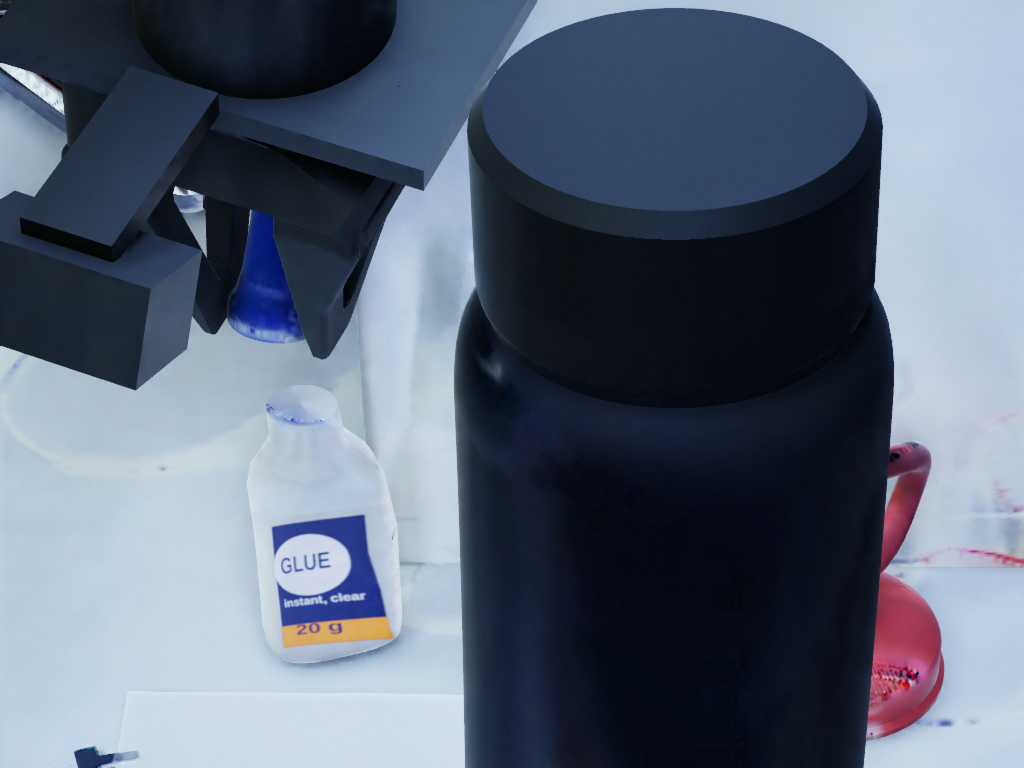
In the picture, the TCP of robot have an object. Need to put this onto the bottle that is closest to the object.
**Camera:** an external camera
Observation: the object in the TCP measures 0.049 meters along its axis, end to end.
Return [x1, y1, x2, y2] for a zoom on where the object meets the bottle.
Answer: [120, 210, 400, 490]
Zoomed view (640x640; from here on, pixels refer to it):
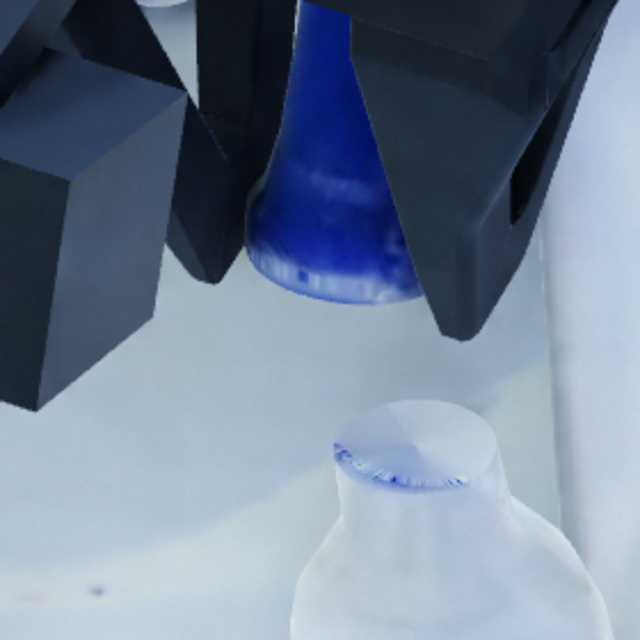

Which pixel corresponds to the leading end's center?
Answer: [349, 256]

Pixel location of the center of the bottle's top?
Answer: [415, 446]

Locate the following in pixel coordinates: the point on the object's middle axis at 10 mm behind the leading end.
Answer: [354, 173]

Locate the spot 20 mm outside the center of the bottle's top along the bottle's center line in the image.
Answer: [403, 294]

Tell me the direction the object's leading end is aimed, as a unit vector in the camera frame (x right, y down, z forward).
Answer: [-0.09, 0.87, 0.49]

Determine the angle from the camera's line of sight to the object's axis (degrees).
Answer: 61

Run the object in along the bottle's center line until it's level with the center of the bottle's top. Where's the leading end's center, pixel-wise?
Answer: [363, 408]

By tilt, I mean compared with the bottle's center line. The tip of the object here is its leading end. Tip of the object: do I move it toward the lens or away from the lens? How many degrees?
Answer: Away from the lens, 7°

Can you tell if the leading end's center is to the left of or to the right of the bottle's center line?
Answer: Left

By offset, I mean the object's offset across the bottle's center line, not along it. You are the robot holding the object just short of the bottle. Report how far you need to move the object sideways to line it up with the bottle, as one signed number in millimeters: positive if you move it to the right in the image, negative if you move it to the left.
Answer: +5.3 mm

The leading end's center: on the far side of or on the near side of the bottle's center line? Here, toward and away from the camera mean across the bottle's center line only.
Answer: Far side

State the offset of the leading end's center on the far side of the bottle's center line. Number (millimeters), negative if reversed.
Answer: 7.5

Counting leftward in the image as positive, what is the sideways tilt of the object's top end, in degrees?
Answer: -7°

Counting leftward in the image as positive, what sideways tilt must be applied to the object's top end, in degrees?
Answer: 7°
